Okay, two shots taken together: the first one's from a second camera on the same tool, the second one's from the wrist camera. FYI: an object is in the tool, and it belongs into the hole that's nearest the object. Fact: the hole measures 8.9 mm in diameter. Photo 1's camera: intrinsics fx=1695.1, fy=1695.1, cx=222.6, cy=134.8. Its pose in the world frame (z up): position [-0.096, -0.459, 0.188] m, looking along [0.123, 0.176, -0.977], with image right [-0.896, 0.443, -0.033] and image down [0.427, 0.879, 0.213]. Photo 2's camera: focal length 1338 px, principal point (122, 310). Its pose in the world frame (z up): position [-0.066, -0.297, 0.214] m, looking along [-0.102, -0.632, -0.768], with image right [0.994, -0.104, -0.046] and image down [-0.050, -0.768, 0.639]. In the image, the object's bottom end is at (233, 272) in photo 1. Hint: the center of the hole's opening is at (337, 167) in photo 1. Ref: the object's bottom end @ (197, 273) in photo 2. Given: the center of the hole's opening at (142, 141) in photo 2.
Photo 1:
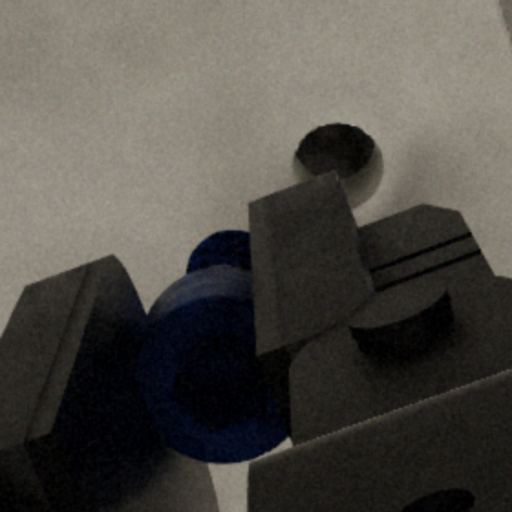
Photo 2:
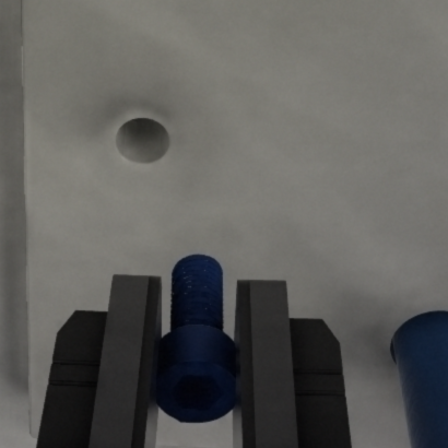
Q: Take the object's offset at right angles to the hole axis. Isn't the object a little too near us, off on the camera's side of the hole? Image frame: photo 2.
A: No
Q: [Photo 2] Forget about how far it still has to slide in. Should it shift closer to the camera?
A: Yes
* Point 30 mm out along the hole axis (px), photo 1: (349, 249)
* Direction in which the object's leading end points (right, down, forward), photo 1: [0.04, -0.20, 0.98]
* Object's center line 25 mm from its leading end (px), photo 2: (196, 385)
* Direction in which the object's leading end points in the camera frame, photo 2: [0.05, -0.65, 0.76]
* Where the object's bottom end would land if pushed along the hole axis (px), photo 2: (197, 154)
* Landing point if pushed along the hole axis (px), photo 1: (242, 178)
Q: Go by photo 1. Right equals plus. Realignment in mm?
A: 9.7 mm
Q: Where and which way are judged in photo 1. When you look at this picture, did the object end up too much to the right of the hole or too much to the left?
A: left
